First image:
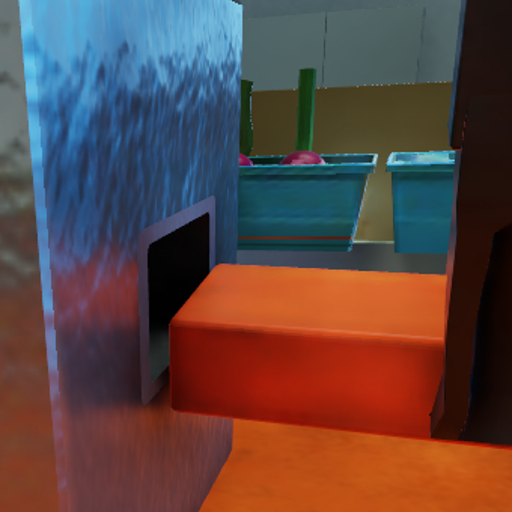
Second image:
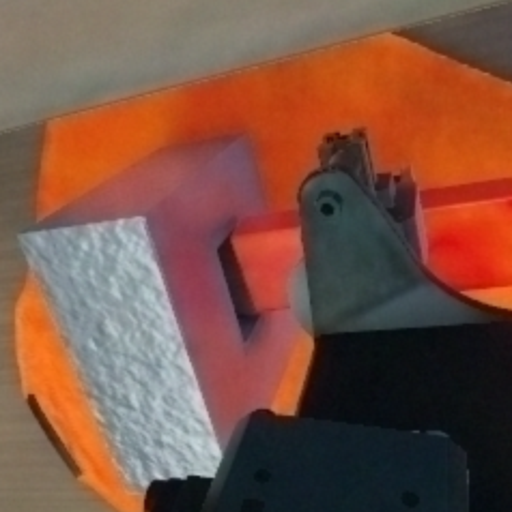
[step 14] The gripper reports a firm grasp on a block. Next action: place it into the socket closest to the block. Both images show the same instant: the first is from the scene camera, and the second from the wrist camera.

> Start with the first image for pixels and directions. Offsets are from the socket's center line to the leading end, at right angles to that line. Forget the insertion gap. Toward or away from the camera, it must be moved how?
Toward the camera

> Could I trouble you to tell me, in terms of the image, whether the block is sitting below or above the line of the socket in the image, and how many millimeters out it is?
Below, 6.4 mm
